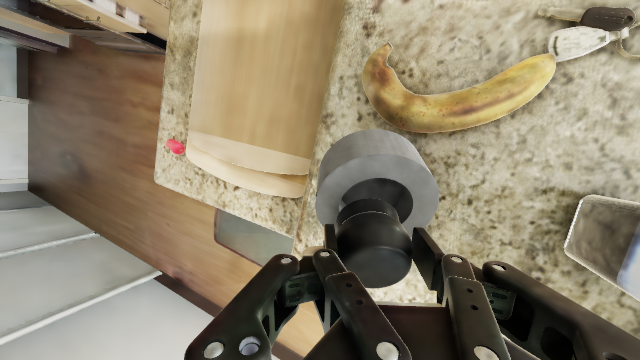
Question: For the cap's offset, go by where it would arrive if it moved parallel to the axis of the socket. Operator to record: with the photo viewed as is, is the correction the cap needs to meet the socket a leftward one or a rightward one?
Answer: Rightward
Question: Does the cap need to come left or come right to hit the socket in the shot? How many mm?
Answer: Right, 9 mm
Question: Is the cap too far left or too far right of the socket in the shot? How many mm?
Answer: Left, 9 mm
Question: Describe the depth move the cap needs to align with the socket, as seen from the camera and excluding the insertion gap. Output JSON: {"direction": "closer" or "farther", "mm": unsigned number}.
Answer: {"direction": "closer", "mm": 5}
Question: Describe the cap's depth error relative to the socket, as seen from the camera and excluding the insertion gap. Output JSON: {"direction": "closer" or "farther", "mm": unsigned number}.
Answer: {"direction": "farther", "mm": 5}
